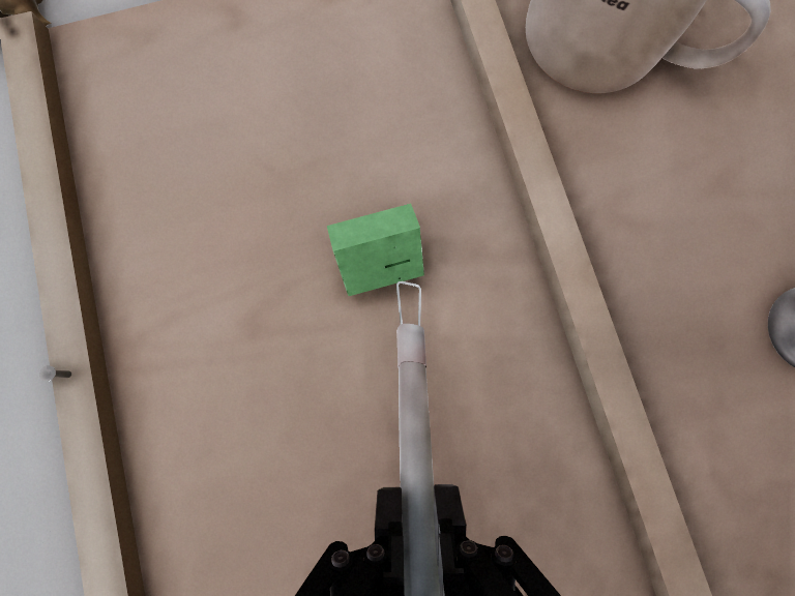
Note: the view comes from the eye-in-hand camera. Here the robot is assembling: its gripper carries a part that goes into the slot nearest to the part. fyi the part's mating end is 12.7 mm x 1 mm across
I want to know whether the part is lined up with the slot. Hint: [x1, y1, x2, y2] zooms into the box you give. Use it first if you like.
[340, 220, 500, 380]
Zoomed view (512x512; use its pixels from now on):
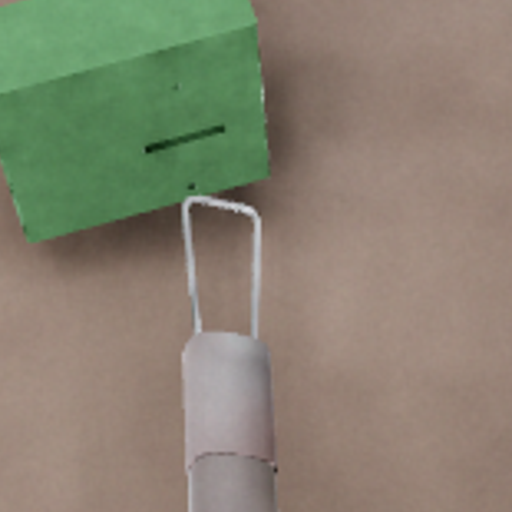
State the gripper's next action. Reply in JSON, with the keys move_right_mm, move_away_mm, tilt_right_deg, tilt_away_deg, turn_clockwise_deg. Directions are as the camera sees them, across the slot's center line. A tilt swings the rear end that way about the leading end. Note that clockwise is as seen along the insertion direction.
{"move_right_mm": -2.3, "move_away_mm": 1.8, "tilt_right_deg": 12, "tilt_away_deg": 9, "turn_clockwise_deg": -24}
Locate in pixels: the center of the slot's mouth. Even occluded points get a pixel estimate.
(184, 139)
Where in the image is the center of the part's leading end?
(220, 200)
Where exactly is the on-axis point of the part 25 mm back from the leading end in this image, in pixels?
(226, 332)
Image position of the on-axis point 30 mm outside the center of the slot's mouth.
(236, 295)
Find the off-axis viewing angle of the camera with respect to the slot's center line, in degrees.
53.8
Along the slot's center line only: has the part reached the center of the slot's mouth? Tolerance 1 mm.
no
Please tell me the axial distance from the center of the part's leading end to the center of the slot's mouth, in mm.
14.4
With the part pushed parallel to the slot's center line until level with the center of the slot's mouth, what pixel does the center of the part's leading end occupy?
(196, 128)
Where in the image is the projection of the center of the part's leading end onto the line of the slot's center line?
(208, 211)
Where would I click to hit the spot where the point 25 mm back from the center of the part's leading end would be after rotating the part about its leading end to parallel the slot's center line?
(267, 338)
